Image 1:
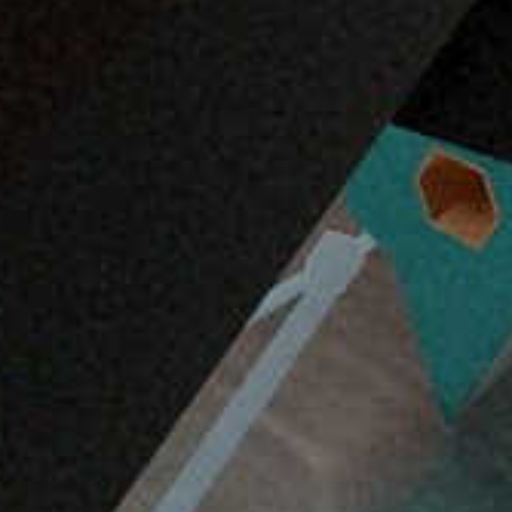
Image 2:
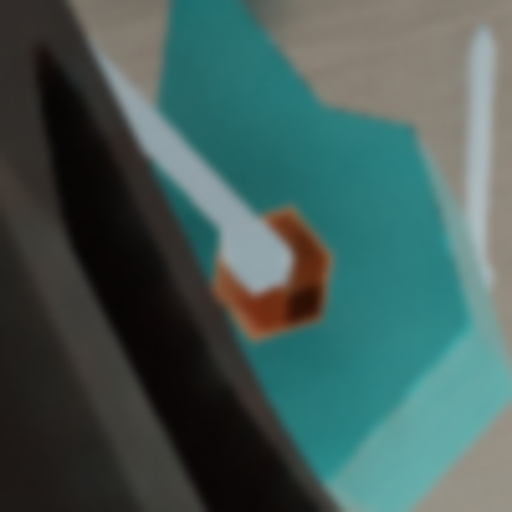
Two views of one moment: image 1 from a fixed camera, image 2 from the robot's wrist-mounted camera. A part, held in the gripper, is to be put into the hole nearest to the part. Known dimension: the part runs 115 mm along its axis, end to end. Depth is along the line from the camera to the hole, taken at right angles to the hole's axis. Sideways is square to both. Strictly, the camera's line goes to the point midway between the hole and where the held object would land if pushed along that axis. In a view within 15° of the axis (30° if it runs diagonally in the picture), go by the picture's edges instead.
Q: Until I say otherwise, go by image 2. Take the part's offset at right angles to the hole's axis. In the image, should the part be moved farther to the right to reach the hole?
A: No

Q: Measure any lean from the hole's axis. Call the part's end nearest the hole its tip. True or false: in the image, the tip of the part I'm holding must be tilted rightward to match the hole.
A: False

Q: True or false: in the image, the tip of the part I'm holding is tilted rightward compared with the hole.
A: True

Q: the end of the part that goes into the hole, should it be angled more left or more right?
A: left

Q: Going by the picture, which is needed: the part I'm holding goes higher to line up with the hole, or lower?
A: higher

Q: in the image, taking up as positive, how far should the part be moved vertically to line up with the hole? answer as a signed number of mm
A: +2.3 mm

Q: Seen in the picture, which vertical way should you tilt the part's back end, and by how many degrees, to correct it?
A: Down, 13°

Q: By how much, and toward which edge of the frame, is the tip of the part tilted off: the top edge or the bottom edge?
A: 13° toward the bottom edge

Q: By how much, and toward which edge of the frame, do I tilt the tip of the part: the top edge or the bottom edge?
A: 13° toward the top edge
